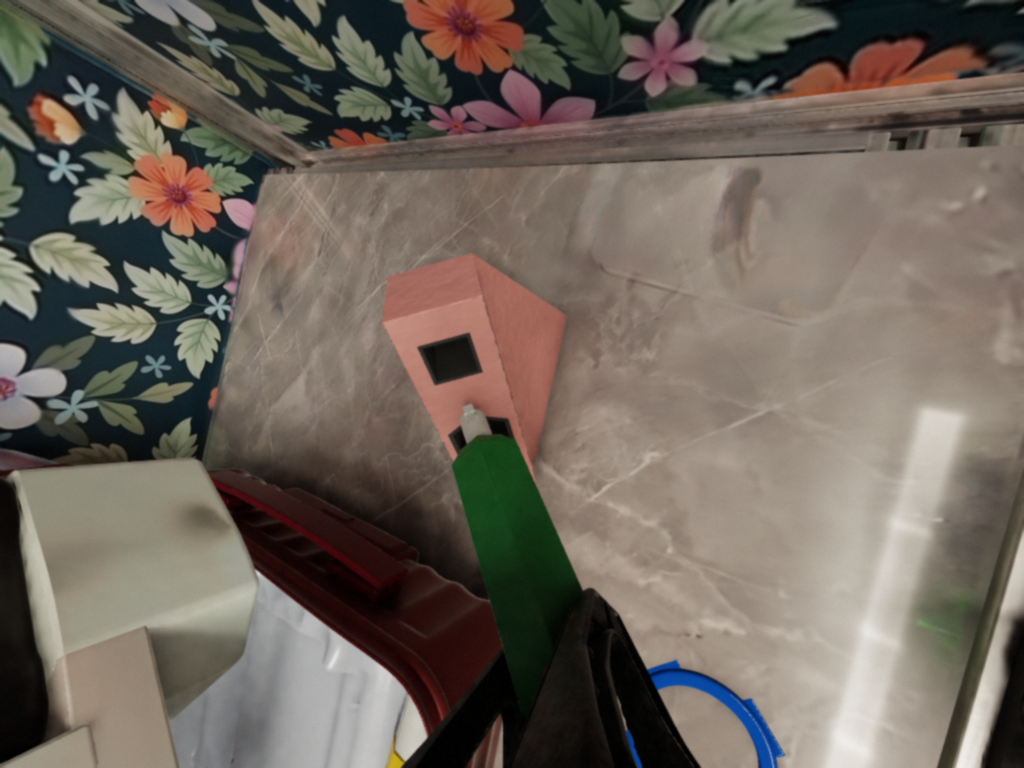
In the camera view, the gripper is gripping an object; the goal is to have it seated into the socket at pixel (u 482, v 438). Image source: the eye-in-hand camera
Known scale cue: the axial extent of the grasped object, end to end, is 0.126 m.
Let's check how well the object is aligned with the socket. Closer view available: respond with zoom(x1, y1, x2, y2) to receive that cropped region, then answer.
zoom(280, 290, 700, 710)
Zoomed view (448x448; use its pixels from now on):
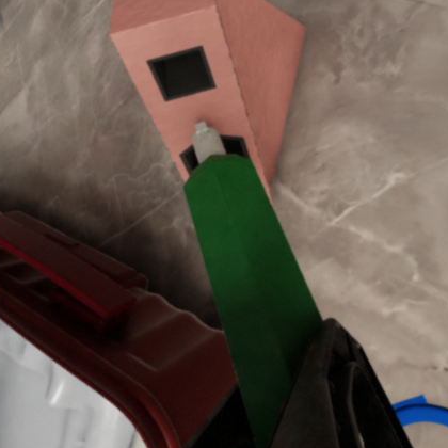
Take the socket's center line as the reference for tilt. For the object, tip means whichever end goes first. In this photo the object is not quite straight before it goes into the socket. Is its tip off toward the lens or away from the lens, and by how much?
Toward the lens, 3.2°
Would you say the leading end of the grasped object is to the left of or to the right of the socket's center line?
left
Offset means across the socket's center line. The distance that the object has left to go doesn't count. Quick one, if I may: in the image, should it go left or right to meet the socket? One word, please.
right
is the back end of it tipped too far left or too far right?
right
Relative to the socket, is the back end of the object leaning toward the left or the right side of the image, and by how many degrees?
Toward the right side, 8.9 degrees
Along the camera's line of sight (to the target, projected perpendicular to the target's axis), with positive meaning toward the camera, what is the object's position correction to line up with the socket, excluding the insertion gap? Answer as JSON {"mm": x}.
{"mm": -28.5}
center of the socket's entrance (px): (216, 157)
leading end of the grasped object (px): (204, 136)
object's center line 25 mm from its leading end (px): (221, 181)
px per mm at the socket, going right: 2.0
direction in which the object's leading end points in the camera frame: [-0.33, -0.66, 0.68]
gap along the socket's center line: 11.7 mm
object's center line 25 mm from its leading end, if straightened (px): (211, 181)
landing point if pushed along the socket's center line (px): (202, 118)
